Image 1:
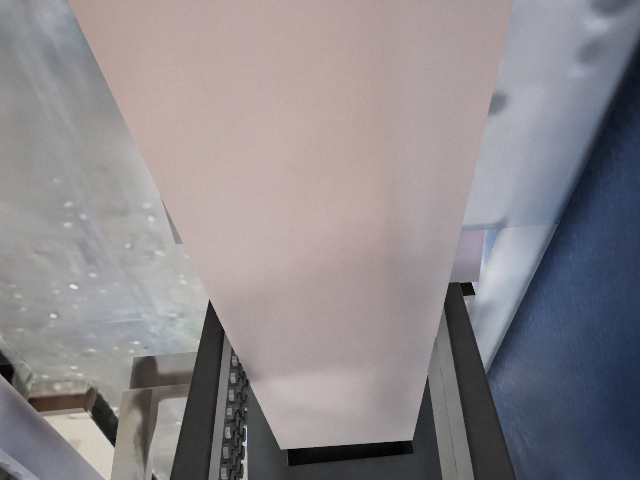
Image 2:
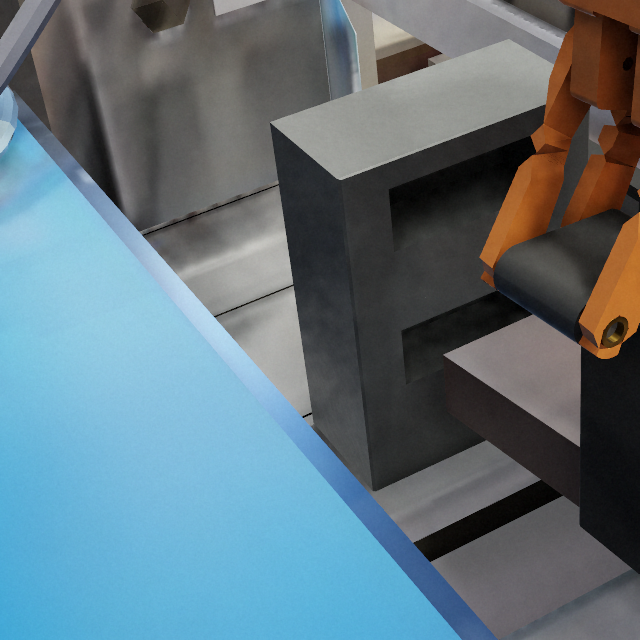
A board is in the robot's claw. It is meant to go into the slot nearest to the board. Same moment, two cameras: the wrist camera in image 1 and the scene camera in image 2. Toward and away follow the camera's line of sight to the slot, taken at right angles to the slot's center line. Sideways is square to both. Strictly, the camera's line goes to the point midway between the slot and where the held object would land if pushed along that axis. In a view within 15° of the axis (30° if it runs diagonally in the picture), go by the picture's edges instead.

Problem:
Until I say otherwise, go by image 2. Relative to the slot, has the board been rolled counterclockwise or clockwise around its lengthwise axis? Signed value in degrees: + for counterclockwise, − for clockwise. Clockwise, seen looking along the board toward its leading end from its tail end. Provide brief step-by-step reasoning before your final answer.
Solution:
Across its leading end, its midline runs from (444, 383) to (579, 321)
Matched to the slot, that would run from (445, 387) to (579, 317)
So it's rolled about 3° clockwise
Final answer: -3
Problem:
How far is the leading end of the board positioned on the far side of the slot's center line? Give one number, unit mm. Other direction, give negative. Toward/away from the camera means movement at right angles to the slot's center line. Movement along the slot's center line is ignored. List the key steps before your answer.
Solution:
Image 2: leading end at (513, 351), slot at (476, 326)
Image 1: leading end at (344, 419), slot at (347, 434)
Let g be the gap along the axis, d the offset away from image 2's camera, and s the offset downward in image 2
s ≈ -1.5 mm
In image 2 it looks 11.6 mm out along the axis: 0.74 g + 0.68 d = 11.6
In image 1 it looks -1.8 mm across the axis (right is positive): -0.76 d + 0.66 s = -1.8
Solving: g = 14.7 mm, d = 1.1 mm
Final answer: 1.1
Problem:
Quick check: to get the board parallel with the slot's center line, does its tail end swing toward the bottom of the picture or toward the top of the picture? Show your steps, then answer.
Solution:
Leading end at (513, 351)
20 mm back along its center line: (564, 383)
If it were straight, that would be at (559, 391)
The difference has a component of 9.2 px toward the top of the picture
At about 4.0 px/mm, that's 9.2 / 4.0 = 2.3 mm
Its tail end leans asin(2.3 / 20) = 7° that way, so its leading end points toward the bottom of the picture
Final answer: Down
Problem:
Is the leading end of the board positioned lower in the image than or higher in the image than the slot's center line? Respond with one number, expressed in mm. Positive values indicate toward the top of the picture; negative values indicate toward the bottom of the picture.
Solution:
1.5
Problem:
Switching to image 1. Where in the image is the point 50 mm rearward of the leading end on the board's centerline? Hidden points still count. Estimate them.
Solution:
(338, 362)
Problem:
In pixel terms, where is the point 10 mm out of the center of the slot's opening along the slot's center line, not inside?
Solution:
(349, 424)
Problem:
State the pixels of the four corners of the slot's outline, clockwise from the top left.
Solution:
(284, 417), (403, 405), (413, 453), (287, 466)
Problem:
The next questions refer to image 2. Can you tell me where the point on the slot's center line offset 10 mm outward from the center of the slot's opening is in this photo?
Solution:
(497, 345)
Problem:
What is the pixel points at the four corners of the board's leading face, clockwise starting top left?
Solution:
(442, 354), (578, 293), (579, 348), (446, 411)
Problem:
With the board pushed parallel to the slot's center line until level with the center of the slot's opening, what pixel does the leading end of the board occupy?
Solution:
(482, 324)
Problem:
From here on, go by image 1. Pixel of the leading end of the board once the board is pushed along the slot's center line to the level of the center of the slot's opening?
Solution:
(342, 435)
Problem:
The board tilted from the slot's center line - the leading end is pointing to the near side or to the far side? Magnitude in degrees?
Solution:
Far side, 6 degrees
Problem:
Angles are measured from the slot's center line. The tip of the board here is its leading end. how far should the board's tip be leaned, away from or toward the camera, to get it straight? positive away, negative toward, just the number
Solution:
-6°
